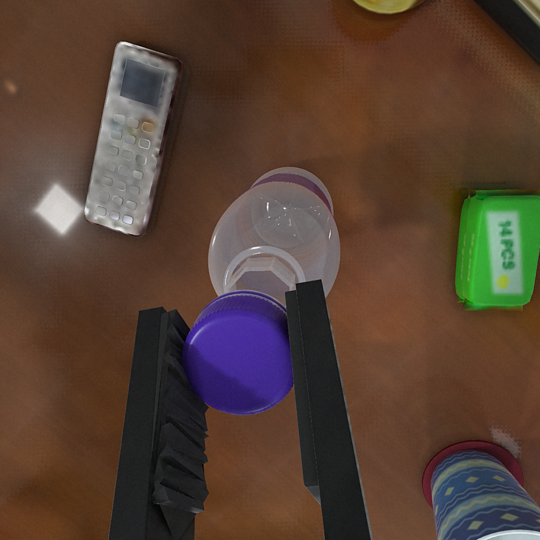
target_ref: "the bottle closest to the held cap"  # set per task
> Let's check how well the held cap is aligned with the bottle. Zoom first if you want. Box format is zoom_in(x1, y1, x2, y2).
zoom_in(180, 220, 350, 390)
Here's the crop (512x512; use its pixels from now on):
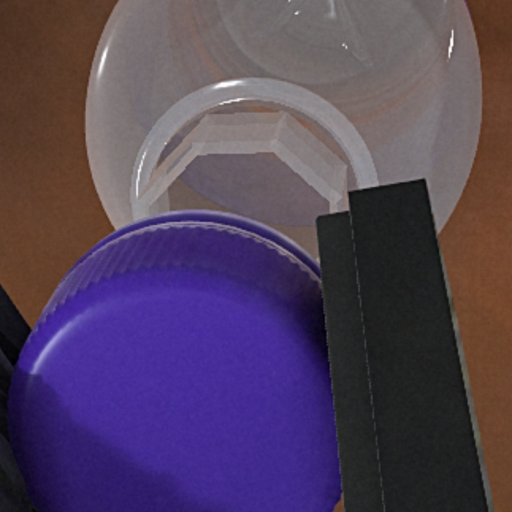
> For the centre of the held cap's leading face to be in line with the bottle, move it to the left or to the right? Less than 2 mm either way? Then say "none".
none
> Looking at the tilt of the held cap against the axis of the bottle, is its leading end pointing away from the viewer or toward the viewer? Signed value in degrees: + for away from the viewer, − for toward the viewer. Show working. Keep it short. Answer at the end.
If it were straight, the held cap would be seen about 25° from end-on
It's seen about 25° from end-on
Its back end leans 25 - 25 = 0°
So: 0
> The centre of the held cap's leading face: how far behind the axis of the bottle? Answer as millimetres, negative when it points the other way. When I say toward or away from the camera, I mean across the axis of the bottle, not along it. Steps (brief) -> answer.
Leading end at [201, 357], bottle at [240, 241]
Gap along the axis ≈ 27.5 mm
Pushed straight on, it lands at [233, 259]
Its miss has a component of 19.6 px away from the viewer
Scale that way ≈ 8.37 px/mm
Offset = 19.6 / 8.37 = 2.3 mm
So: 2.3
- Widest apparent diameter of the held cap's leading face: 316 px
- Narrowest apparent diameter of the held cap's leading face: 287 px
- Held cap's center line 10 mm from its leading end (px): [187, 404]
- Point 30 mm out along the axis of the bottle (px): [206, 346]
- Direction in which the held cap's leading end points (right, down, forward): [0.07, -0.28, 0.96]
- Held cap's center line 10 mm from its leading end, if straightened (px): [186, 403]
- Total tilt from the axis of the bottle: 1°
